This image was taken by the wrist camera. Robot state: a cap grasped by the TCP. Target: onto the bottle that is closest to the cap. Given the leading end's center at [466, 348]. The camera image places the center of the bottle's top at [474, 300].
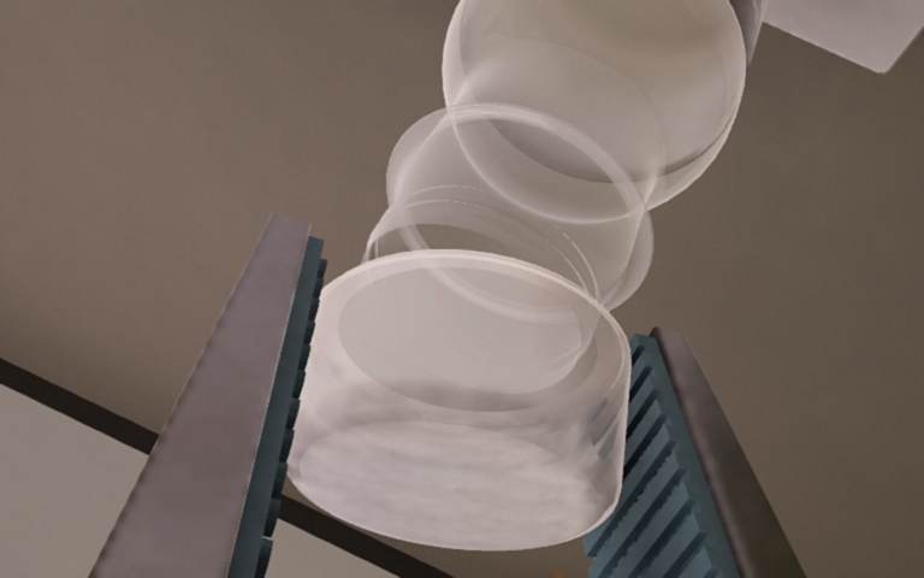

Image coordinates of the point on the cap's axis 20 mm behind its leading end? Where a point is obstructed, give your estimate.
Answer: [447, 491]
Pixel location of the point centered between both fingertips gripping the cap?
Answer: [459, 353]
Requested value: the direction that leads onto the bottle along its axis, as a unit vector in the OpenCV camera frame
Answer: [0.36, -0.69, 0.63]
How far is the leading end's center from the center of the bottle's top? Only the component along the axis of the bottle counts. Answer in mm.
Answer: 8.1 mm
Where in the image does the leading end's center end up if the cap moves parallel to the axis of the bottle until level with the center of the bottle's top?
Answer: [487, 305]
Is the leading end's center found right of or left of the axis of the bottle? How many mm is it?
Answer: Right, 1.9 mm
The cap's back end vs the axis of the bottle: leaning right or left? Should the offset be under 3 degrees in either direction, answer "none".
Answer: Right
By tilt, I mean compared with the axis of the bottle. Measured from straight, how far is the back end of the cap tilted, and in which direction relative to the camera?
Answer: 2°, away from the camera
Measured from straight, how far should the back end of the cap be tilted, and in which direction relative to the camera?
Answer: 2°, toward the camera
